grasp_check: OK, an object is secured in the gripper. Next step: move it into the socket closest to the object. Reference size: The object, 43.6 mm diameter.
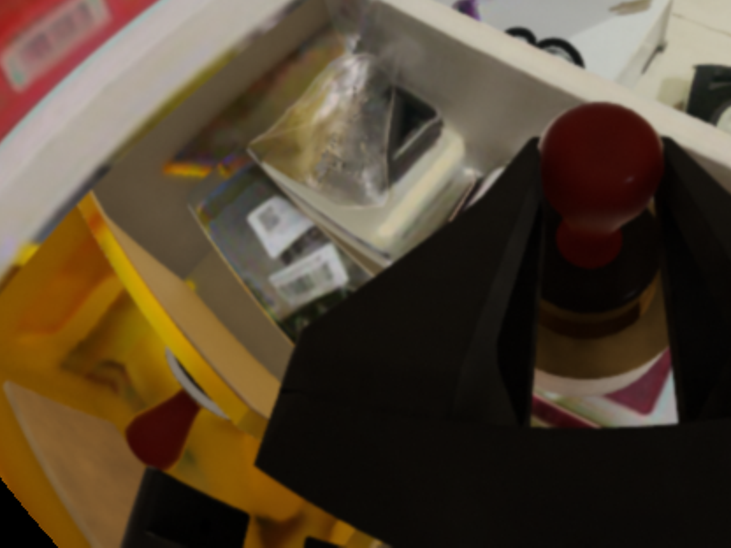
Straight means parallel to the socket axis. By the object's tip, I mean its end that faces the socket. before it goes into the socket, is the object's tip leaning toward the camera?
no
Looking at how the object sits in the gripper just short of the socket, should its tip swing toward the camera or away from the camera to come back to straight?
Its tip should swing 4° toward the camera.
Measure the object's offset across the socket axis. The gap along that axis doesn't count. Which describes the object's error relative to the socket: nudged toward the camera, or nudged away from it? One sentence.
It's nudged away from the camera.
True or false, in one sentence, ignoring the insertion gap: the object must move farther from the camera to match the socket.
False, it must not move farther from the camera.
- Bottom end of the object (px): (586,257)
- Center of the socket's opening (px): (585,270)
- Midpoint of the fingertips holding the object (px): (600,156)
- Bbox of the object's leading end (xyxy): [516, 197, 655, 323]
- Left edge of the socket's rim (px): (513,259)
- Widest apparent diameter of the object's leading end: 139 px
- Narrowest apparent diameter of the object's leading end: 126 px
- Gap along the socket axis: 5 mm
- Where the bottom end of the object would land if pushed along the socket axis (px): (585,263)
